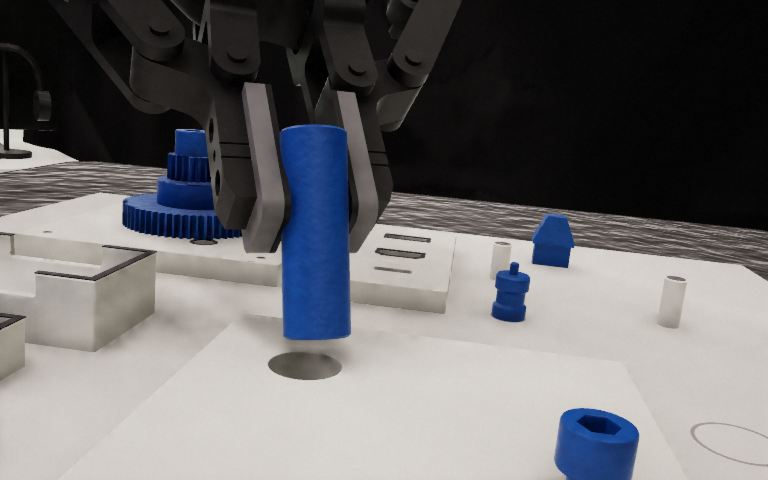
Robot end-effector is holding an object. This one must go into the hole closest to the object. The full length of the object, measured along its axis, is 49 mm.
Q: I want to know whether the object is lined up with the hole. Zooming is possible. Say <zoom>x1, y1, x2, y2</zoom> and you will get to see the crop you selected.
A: <zoom>100, 110, 460, 470</zoom>
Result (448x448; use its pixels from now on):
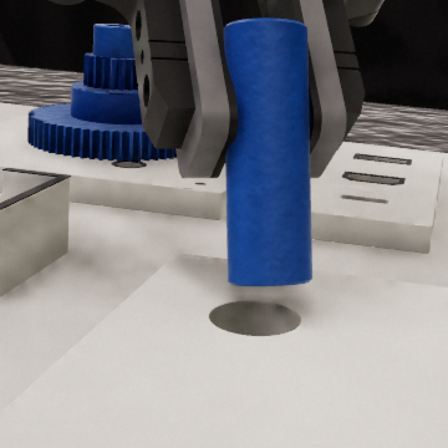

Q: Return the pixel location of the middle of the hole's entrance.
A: [255, 316]

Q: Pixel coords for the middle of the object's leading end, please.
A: [270, 282]

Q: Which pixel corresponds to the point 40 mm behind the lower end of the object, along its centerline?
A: [266, 71]

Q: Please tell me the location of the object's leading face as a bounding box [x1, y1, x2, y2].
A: [227, 279, 312, 286]

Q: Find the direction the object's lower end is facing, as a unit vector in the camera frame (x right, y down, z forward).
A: [0.02, 1.00, -0.05]

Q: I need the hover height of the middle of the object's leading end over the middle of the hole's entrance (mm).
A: 6.0 mm

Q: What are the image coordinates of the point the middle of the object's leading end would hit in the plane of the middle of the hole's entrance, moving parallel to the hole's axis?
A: [267, 312]

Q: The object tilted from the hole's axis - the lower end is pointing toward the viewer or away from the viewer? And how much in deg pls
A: Toward, 15 deg

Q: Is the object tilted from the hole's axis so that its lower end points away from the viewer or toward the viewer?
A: Toward

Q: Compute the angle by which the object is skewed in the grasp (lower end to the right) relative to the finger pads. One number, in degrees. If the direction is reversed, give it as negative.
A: 1

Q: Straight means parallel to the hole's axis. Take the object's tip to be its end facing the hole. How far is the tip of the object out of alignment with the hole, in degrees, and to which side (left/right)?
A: 5 degrees, right

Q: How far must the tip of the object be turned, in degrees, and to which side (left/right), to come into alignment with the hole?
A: 5 degrees, left

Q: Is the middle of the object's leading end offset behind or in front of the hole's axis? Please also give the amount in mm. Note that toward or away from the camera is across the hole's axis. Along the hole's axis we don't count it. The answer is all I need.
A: Behind, 2.3 mm
